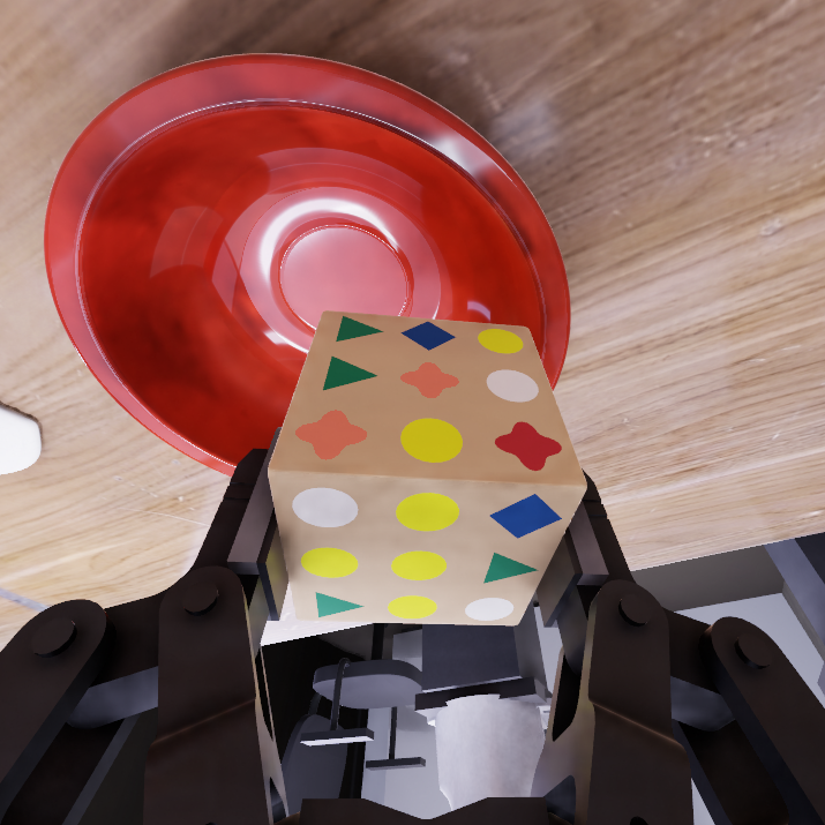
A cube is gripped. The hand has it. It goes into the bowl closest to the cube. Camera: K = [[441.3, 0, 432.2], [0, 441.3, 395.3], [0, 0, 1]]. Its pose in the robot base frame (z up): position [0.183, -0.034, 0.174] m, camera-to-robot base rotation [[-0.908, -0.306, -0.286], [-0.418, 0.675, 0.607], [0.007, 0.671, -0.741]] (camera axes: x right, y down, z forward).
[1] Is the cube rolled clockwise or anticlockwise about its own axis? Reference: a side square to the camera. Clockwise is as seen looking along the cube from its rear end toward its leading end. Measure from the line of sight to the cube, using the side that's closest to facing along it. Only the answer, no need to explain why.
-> clockwise

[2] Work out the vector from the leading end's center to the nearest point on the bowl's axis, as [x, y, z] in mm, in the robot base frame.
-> [29.7, 13.2, 0.0]

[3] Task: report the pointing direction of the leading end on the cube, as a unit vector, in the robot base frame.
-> [-0.01, 0.05, -1.00]

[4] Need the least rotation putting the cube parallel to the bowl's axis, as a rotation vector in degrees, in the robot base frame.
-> [-3, 0, 0]

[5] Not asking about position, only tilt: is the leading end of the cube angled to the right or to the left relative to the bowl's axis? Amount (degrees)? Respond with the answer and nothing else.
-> 0°

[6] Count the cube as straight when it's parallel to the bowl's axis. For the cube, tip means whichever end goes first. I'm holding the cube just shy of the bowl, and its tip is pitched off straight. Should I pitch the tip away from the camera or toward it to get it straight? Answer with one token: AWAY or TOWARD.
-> TOWARD

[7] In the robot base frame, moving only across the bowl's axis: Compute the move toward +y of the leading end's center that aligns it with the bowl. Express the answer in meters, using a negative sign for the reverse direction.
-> 0.013

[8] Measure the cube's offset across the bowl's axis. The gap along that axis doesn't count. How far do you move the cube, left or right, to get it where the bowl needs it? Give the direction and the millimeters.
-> 32 mm left

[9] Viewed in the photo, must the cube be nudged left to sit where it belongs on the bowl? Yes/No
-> Yes

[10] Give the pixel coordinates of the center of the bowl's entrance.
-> (324, 360)

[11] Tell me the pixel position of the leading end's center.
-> (419, 396)

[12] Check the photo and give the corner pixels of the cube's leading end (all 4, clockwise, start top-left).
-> (322, 308), (529, 325), (491, 462), (330, 454)

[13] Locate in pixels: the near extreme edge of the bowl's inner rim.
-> (339, 112)

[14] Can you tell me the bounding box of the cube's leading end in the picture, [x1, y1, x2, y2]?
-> [322, 308, 529, 462]

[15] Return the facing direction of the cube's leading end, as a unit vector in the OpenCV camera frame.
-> [-0.02, -0.63, 0.77]

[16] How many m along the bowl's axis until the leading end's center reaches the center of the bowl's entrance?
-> 0.018 m

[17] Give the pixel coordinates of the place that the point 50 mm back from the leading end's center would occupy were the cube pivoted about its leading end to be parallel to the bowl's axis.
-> (415, 545)

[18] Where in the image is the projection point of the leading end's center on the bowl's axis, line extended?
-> (314, 396)

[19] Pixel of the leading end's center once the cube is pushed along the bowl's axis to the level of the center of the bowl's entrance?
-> (419, 361)
